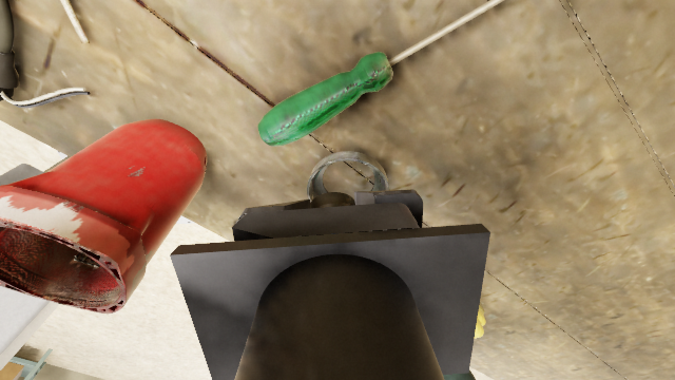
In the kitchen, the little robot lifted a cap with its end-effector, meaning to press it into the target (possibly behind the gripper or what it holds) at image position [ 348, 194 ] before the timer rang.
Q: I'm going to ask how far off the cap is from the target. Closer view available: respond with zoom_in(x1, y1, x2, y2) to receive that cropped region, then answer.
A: zoom_in(230, 70, 430, 270)
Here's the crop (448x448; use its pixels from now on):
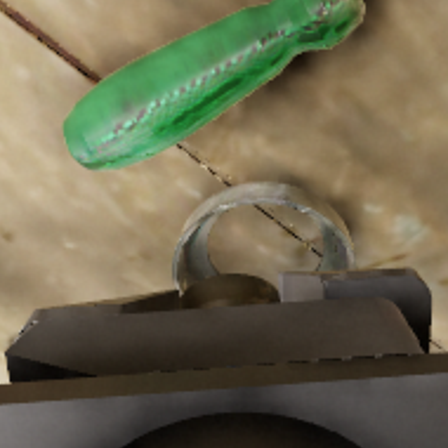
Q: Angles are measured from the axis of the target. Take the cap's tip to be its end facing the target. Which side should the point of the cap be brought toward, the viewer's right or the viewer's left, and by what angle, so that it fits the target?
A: The viewer's right, 7°
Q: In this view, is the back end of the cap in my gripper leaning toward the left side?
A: No
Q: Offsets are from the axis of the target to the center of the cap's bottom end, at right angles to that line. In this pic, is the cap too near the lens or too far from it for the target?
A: Too near
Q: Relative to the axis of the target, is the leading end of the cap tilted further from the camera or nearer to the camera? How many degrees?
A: nearer, 17°
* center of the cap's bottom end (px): [229, 301]
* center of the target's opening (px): [264, 278]
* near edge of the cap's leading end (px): [232, 272]
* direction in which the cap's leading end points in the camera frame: [-0.06, -0.82, 0.57]
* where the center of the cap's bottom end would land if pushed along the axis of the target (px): [233, 266]
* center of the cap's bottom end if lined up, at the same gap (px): [262, 313]
